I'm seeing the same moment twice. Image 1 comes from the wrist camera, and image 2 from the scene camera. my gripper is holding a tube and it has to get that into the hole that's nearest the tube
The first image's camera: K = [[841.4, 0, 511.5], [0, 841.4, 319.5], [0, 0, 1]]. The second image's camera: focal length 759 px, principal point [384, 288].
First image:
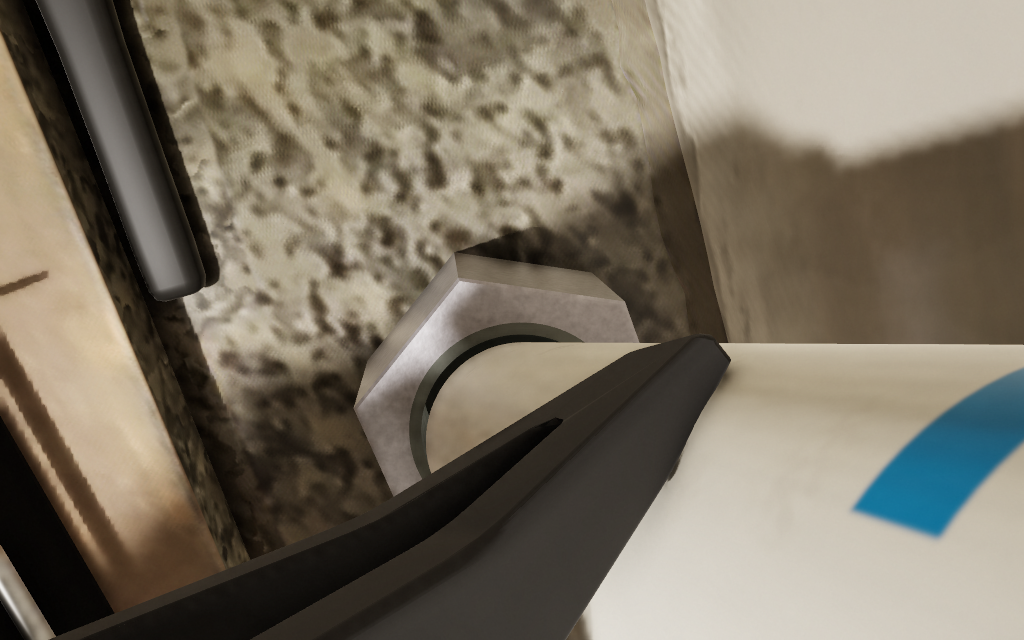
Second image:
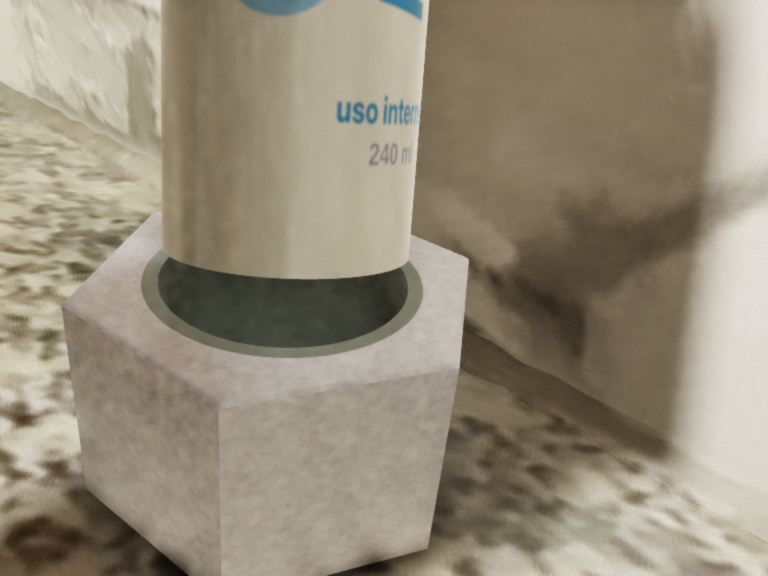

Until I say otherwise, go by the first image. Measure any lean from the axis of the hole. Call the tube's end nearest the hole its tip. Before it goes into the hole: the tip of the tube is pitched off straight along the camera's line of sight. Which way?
Away from the lens
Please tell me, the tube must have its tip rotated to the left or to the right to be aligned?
To the right.
